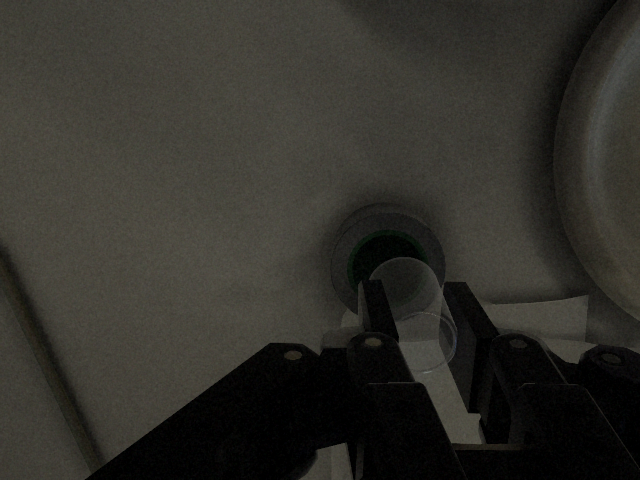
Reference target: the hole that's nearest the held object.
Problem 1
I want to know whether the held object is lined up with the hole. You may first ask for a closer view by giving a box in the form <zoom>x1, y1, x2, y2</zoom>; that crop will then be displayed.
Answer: <zoom>270, 180, 470, 380</zoom>
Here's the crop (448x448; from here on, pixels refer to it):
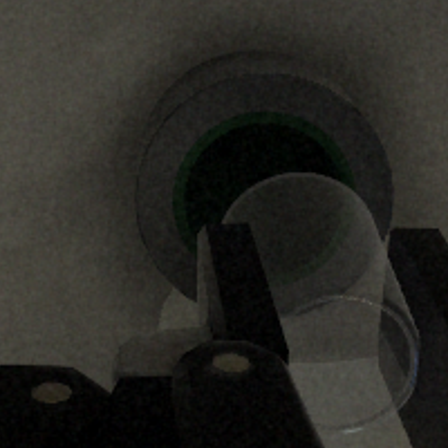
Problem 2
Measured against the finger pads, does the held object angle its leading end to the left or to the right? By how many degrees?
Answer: 0°
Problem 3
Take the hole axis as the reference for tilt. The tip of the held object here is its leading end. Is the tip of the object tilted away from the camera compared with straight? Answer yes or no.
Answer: no
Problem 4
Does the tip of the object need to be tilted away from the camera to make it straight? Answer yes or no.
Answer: yes
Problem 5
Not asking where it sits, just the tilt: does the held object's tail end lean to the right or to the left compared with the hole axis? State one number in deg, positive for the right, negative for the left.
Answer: 1
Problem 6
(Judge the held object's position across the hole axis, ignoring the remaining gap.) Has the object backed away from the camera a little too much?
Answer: Yes
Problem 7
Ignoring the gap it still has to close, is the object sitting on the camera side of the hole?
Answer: No
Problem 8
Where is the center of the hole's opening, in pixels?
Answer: (263, 200)
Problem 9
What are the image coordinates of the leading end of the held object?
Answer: (296, 247)
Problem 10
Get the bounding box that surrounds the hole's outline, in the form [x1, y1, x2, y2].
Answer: [184, 123, 343, 276]
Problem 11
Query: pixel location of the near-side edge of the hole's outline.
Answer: (240, 126)
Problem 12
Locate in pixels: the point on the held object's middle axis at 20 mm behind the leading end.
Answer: (319, 310)
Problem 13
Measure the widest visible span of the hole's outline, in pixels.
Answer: 160 px
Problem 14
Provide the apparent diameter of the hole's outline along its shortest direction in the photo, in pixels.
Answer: 152 px
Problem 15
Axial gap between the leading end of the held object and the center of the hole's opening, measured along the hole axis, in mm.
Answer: 14.4 mm
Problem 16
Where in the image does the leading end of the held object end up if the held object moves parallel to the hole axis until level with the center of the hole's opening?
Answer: (286, 219)
